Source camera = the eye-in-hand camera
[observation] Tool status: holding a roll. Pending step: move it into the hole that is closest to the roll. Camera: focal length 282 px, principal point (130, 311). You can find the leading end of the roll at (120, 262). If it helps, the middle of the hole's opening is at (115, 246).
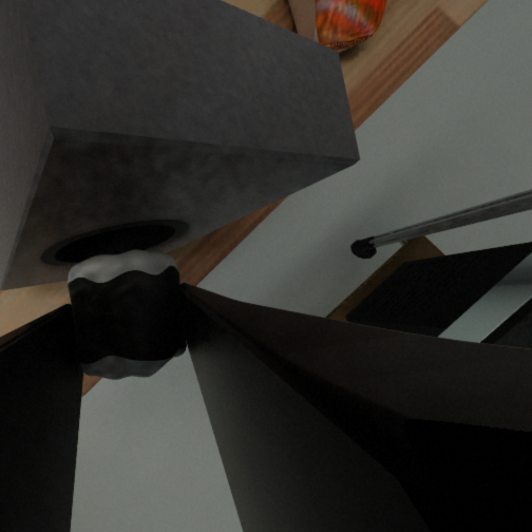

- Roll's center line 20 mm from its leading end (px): (128, 326)
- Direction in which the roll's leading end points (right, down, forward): [-0.12, -0.99, 0.08]
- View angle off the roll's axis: 75 degrees
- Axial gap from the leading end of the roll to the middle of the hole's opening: 5.3 mm
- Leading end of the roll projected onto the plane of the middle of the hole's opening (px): (117, 245)
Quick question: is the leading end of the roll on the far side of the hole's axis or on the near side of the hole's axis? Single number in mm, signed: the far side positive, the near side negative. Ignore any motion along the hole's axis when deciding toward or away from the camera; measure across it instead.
-0.8
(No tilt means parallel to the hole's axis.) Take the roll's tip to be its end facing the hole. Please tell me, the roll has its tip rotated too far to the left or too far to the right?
Too far to the right.
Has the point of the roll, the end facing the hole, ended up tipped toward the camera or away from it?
Away from it
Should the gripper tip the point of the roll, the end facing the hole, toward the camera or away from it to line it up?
Toward the camera
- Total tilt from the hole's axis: 8 degrees
